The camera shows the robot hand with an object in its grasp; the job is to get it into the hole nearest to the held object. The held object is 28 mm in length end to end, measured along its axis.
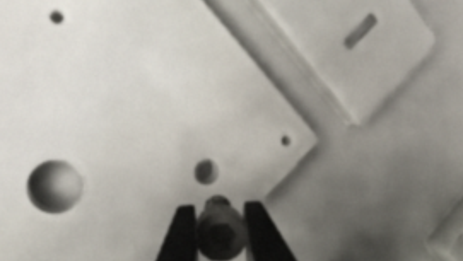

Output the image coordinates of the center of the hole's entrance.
(207, 172)

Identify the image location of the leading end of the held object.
(217, 207)

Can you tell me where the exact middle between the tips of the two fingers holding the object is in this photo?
(214, 214)

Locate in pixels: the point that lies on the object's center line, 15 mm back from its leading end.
(219, 221)

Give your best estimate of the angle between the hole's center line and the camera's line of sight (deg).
18

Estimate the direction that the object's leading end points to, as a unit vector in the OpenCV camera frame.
[-0.06, -0.12, 0.99]

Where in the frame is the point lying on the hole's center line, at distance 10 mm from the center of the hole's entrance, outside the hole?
(215, 176)

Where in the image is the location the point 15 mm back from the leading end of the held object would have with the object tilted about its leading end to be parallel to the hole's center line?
(233, 219)

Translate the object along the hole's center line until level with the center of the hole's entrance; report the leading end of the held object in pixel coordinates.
(198, 193)

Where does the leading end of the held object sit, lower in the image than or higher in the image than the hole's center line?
lower

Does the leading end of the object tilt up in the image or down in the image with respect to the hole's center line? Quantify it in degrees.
2° up
